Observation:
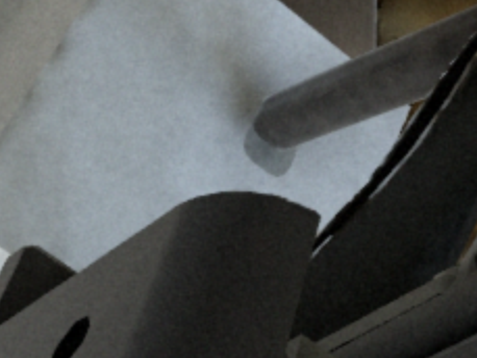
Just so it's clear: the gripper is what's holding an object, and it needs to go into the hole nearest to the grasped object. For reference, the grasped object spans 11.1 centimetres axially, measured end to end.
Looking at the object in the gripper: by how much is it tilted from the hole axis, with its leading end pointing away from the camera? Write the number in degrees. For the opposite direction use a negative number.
0
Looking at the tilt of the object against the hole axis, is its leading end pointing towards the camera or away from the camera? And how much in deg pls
0 deg
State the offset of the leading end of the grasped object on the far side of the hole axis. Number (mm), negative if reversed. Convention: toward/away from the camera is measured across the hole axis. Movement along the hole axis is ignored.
-0.3
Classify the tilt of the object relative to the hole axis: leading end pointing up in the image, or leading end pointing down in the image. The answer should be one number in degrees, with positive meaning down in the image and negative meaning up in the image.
-1
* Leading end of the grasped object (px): [273, 124]
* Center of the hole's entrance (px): [271, 144]
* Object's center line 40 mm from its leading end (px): [447, 53]
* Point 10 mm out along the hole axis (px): [309, 128]
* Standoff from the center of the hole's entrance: 2.7 mm
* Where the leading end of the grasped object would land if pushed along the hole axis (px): [263, 128]
